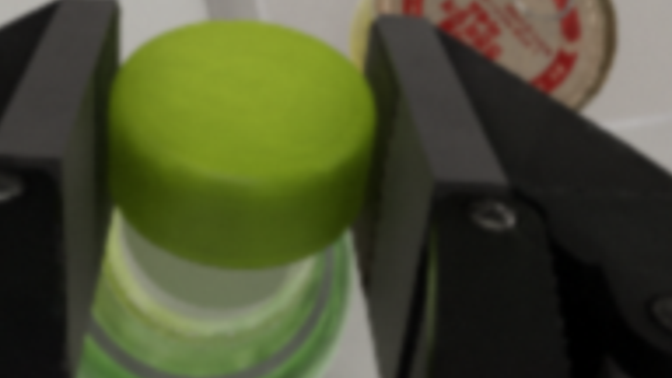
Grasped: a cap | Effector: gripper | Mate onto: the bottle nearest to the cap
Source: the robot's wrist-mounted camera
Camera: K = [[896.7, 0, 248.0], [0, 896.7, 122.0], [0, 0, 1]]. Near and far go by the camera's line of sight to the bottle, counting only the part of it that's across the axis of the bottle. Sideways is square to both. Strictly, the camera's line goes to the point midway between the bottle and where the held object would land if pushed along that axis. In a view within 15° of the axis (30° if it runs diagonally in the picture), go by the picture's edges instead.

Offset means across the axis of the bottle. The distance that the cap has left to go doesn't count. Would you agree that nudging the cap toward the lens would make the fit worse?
No

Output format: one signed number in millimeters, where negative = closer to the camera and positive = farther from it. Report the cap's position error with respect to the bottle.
1.9

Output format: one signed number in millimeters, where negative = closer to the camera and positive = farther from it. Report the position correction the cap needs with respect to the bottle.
-1.9

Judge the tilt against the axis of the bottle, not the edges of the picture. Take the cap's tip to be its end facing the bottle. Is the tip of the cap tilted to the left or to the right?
The tip is tilted to the right.

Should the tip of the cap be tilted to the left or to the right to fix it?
The tip should be tilted to the left.

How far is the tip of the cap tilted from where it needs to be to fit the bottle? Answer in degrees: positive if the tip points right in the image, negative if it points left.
+14°

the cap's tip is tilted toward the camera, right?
yes

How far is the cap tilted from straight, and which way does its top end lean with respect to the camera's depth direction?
28 degrees, top end away from the camera
